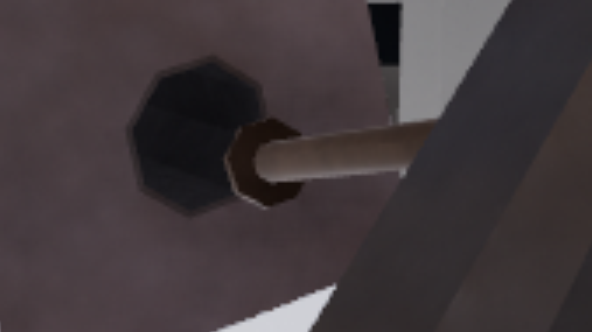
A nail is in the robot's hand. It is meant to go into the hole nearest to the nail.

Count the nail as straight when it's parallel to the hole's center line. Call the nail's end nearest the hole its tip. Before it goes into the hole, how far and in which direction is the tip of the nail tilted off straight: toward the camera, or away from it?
7.8° away from the camera

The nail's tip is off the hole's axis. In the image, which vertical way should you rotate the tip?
Up

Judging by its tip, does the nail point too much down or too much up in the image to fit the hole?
down

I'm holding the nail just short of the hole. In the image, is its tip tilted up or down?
Down
